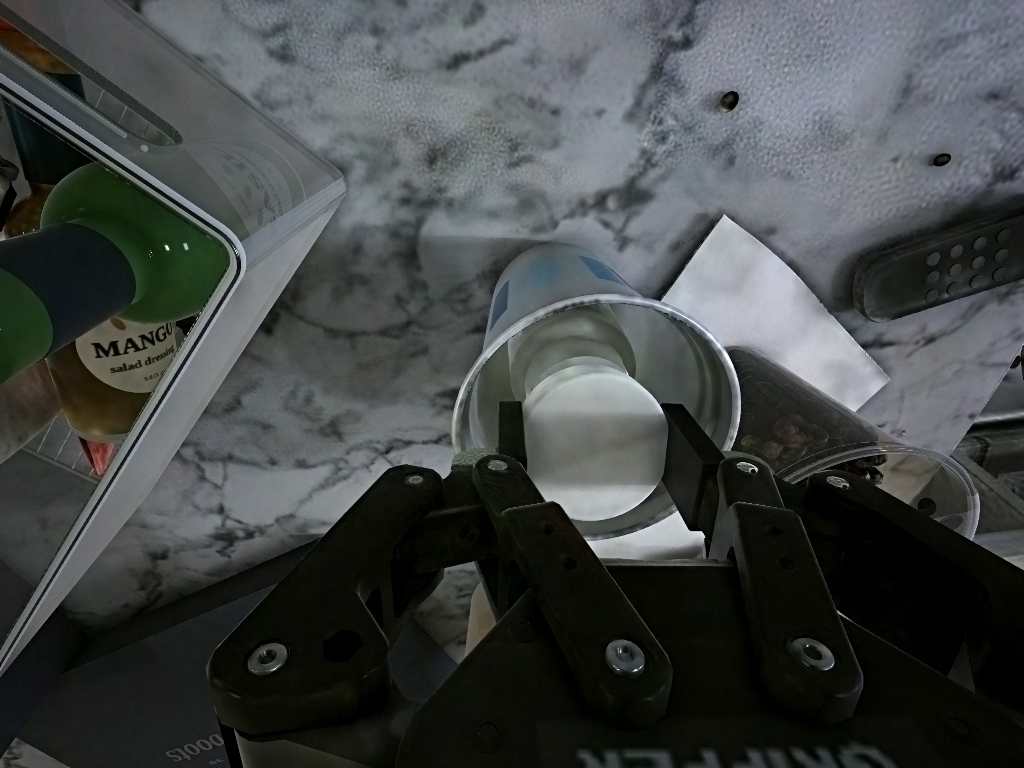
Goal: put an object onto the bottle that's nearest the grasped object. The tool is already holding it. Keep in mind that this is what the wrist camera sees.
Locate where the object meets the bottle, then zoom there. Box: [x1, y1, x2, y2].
[400, 270, 660, 530]
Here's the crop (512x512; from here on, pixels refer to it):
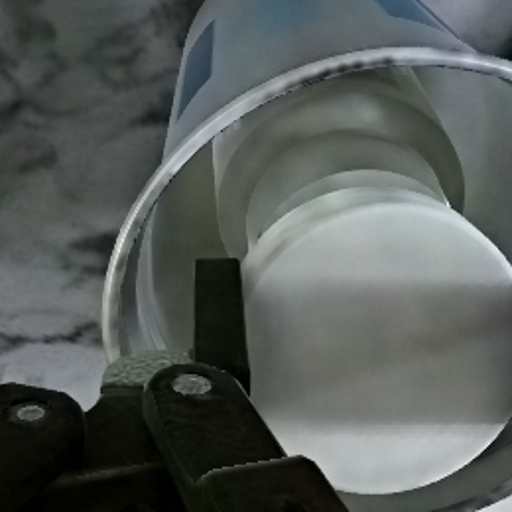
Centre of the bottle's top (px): x=357, y=265
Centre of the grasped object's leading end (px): x=367, y=327
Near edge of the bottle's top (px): x=331, y=173
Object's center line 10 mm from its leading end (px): x=379, y=347
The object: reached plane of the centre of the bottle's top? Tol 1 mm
No
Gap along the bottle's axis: 30.0 mm
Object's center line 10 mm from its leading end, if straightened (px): x=377, y=364
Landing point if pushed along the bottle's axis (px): x=341, y=235
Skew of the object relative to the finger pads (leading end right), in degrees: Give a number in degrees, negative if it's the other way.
-1
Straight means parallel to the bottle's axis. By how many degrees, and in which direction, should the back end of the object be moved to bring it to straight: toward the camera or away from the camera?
16°, away from the camera
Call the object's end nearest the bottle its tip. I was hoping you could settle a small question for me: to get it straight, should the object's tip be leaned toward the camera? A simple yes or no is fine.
Yes
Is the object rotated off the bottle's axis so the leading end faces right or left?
Left
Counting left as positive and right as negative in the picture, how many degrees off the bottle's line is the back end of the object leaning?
-6°
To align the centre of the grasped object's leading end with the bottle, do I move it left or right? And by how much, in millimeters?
Right, 1.3 mm
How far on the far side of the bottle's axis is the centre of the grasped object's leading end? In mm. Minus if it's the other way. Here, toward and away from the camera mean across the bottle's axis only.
-7.4
